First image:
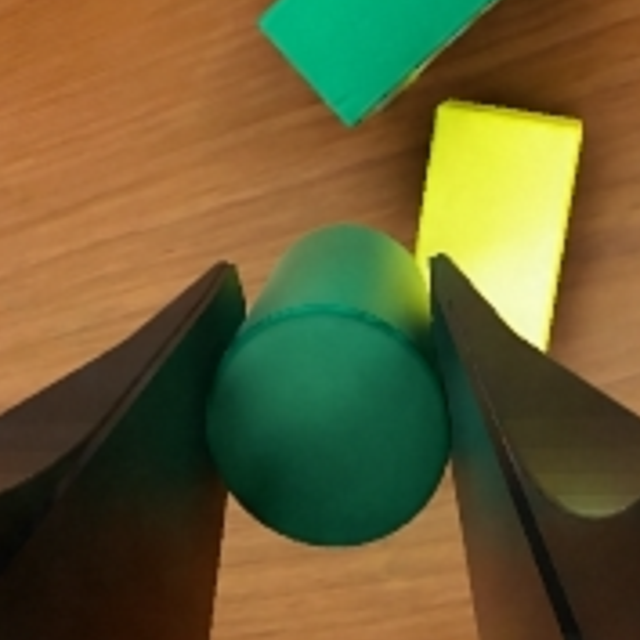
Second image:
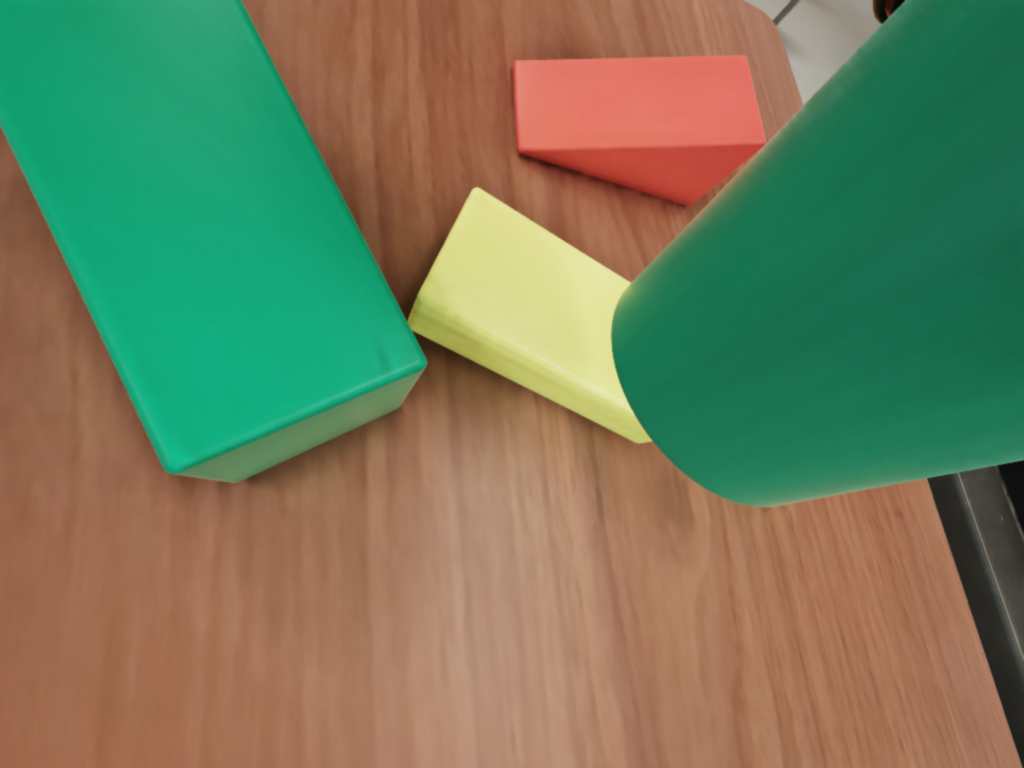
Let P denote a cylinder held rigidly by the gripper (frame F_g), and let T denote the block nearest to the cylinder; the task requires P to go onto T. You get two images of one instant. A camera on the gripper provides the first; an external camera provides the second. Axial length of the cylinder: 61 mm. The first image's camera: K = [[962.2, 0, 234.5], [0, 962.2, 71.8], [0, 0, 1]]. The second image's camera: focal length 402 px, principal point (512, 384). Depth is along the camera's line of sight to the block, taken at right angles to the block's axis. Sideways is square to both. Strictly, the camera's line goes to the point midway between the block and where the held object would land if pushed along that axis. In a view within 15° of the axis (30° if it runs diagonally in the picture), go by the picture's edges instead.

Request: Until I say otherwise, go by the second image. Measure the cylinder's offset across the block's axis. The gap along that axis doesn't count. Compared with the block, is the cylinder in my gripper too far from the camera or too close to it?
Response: It's too close to the camera.

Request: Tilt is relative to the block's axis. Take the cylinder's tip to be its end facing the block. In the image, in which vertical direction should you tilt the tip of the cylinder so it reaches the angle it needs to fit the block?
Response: Up

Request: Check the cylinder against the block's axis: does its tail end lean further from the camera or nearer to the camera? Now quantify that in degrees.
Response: further, 6°

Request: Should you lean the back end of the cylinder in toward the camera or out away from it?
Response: toward
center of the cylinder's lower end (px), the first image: (347, 304)
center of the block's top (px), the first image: (485, 260)
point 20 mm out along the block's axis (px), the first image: (476, 287)
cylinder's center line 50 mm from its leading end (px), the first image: (334, 405)
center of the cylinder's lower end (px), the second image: (714, 378)
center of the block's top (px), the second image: (583, 313)
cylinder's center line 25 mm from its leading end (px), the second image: (1011, 215)
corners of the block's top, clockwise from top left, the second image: (475, 181), (704, 325), (685, 439), (414, 297)
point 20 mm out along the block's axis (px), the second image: (652, 263)
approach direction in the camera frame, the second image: [-0.39, 0.24, 0.89]
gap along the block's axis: 30.4 mm
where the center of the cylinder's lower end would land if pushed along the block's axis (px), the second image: (577, 420)
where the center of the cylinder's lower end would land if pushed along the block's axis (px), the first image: (379, 262)
